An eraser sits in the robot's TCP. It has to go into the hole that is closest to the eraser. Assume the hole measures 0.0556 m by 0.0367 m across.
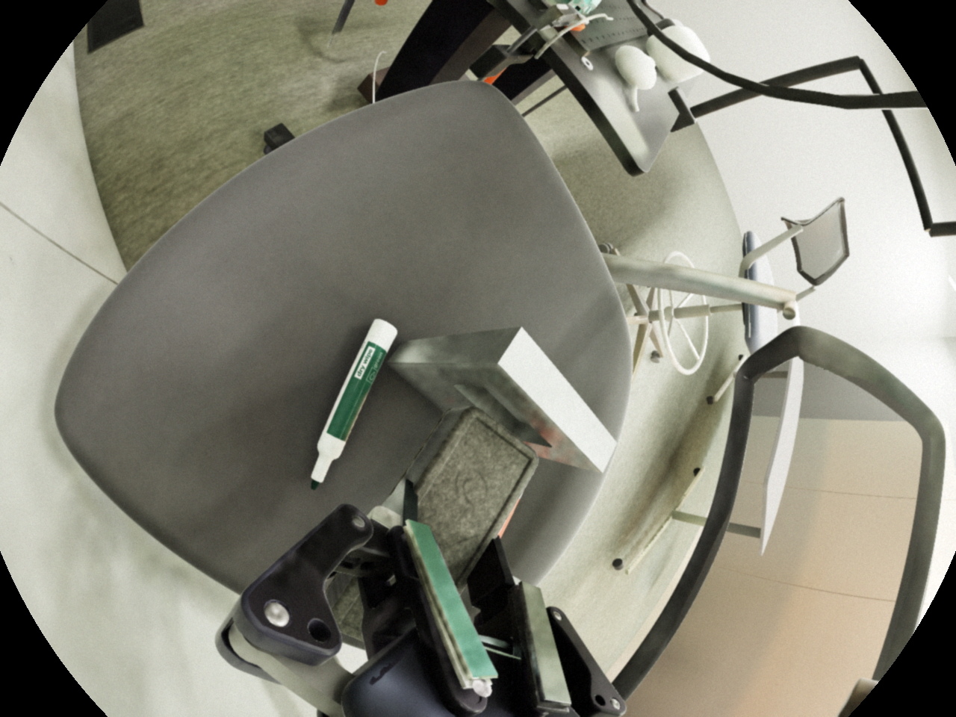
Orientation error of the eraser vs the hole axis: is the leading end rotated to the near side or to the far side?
far side
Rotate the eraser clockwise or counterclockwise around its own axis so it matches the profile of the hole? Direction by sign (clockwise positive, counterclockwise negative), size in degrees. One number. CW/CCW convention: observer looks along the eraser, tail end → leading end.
+11
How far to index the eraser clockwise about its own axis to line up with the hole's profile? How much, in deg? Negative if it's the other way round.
+11
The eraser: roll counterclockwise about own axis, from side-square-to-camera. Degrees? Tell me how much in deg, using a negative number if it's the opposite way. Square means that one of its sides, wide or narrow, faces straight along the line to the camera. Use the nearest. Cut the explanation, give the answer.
-25
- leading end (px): (495, 429)
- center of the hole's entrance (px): (503, 416)
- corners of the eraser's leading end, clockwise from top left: (451, 405), (477, 403), (541, 453), (509, 449)
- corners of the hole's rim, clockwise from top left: (451, 383), (491, 387), (554, 448), (511, 437)
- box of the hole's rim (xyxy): [451, 383, 554, 448]
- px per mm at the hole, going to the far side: 0.5
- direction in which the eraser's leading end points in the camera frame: [0.51, -0.77, 0.39]
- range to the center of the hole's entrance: 19.1 cm
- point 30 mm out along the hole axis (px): (473, 464)
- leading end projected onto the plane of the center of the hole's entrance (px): (503, 416)
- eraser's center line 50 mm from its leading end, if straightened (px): (443, 510)
